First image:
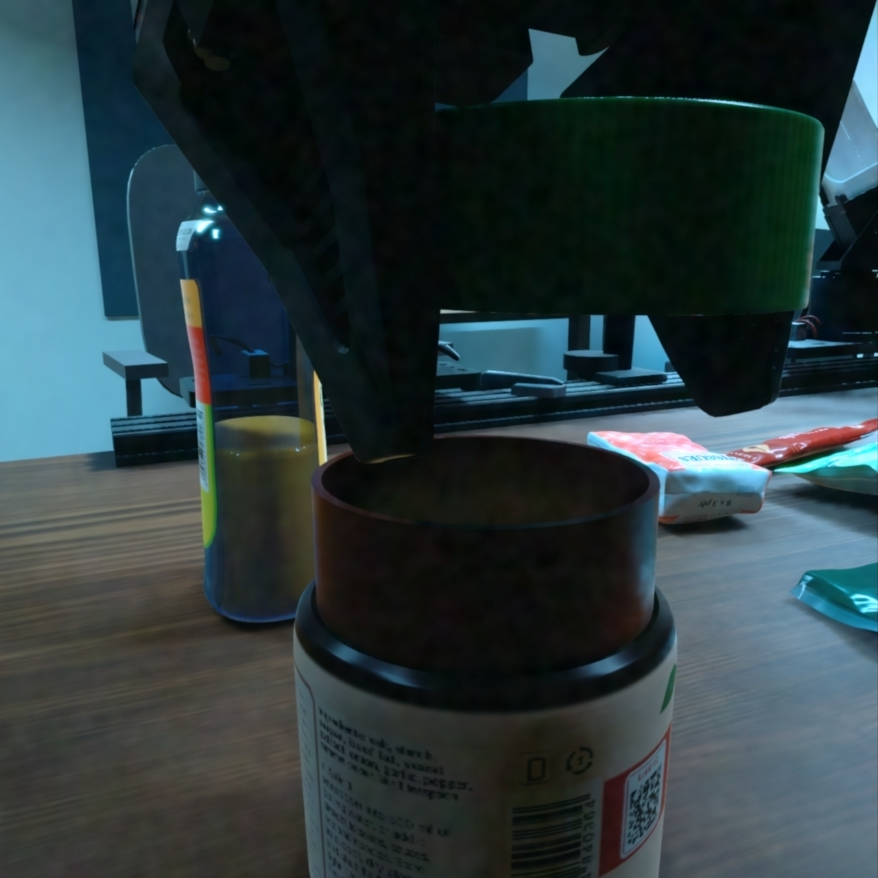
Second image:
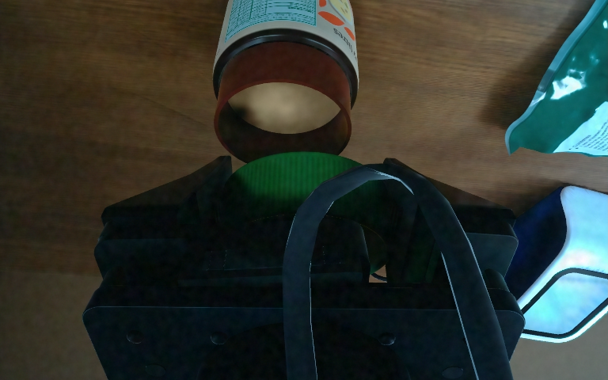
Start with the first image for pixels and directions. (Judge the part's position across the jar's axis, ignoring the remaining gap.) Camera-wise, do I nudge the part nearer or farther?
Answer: farther
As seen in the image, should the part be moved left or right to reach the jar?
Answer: Left
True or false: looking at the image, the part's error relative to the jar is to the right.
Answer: True
